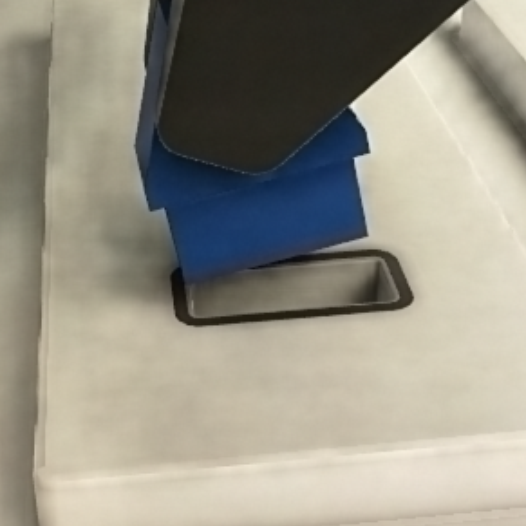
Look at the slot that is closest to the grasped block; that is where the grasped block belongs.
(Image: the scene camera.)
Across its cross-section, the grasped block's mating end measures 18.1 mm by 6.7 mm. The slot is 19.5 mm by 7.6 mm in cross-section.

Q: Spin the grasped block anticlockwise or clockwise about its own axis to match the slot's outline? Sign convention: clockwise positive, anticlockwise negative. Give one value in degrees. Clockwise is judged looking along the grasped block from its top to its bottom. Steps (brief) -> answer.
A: Across its bottom, its midline runs from [181, 268] to [359, 219]
Matched to the slot, that would run from [180, 265] to [360, 222]
So it's rolled about 3° anticlockwise
Answer: 3

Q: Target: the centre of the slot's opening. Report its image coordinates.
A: [289, 285]

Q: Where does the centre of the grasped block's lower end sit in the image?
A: [270, 243]

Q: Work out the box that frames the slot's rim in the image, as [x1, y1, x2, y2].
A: [187, 258, 395, 315]

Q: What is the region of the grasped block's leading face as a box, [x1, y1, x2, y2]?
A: [176, 204, 368, 285]

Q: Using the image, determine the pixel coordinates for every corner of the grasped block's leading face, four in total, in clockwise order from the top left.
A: [176, 251], [351, 204], [368, 236], [185, 285]

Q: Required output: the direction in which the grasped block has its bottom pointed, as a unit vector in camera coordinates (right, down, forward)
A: [0.21, 0.88, 0.42]

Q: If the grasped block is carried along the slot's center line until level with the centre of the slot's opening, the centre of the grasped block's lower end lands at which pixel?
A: [271, 282]

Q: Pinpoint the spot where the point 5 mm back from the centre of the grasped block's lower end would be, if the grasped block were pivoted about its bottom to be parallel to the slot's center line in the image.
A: [270, 198]
